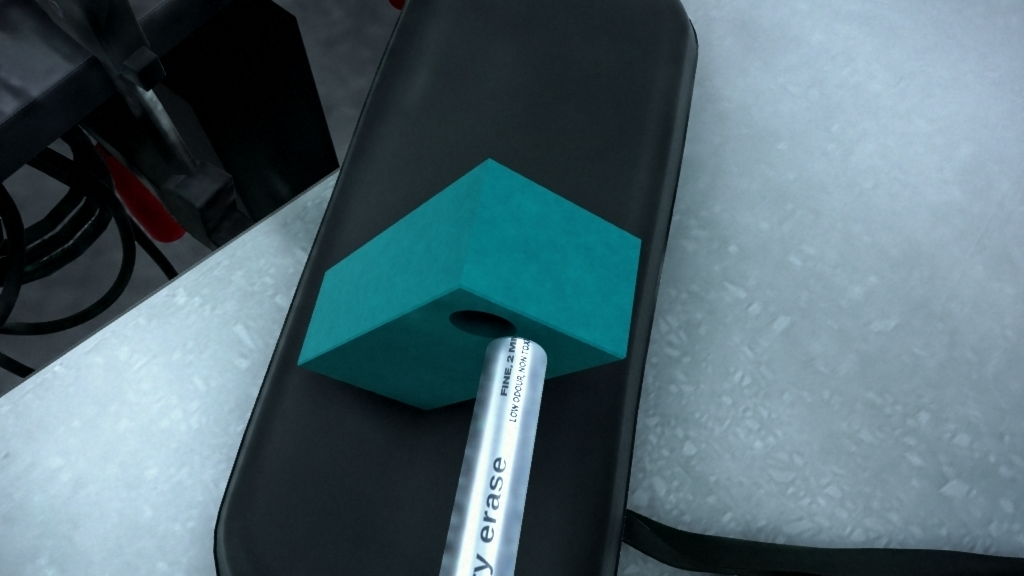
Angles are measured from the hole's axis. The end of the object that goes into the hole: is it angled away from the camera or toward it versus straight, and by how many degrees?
Away from the camera, 11°
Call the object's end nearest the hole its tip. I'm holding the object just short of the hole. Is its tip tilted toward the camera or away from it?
Away from the camera.
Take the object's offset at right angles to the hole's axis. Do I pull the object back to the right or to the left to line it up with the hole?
left
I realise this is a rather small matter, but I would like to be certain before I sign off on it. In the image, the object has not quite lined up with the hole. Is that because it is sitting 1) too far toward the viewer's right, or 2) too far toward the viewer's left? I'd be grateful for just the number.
1
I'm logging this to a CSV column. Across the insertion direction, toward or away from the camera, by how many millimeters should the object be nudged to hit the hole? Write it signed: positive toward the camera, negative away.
-6.3
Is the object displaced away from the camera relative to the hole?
No
